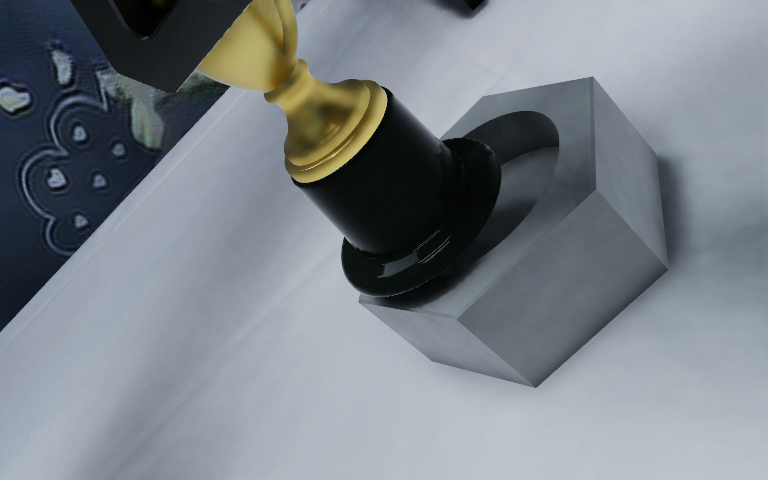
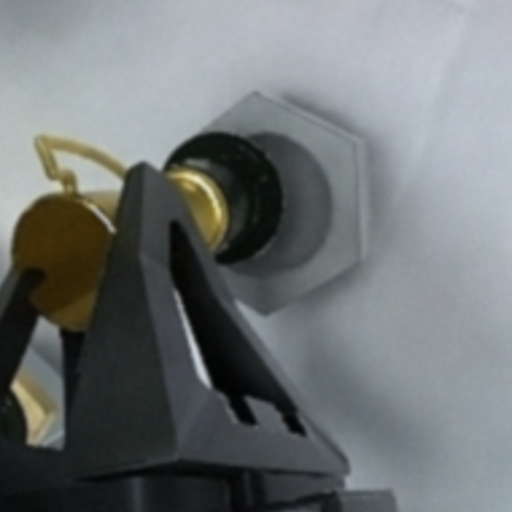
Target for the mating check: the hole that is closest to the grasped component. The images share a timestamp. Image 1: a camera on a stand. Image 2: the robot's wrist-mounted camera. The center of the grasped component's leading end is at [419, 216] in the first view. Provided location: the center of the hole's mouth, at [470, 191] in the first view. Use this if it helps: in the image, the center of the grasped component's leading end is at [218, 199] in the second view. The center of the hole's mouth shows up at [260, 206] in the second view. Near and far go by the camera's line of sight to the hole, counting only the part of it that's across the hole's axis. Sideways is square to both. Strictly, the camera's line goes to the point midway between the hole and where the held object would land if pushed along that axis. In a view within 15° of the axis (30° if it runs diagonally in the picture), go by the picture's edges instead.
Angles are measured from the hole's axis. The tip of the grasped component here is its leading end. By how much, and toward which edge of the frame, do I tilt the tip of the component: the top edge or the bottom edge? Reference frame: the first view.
2° toward the top edge

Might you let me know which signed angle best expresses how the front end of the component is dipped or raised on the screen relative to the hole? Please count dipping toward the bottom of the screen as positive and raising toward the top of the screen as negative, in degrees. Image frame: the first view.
+2°

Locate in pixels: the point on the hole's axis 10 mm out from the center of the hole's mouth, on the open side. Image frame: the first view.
[445, 166]

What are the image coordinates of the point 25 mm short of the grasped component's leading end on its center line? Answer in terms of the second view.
[191, 210]

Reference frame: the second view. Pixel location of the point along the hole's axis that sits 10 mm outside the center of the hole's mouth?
[251, 208]

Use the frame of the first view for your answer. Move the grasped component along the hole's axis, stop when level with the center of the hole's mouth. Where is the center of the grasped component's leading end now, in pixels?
[437, 233]

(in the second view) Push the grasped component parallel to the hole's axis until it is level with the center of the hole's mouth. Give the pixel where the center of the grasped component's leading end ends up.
[225, 197]

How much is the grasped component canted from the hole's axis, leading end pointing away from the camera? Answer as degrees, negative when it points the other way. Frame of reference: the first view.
3

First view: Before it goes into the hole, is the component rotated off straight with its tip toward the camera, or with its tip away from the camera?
It's rotated with its tip away from the camera.

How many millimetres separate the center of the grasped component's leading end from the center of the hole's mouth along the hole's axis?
6.9 mm
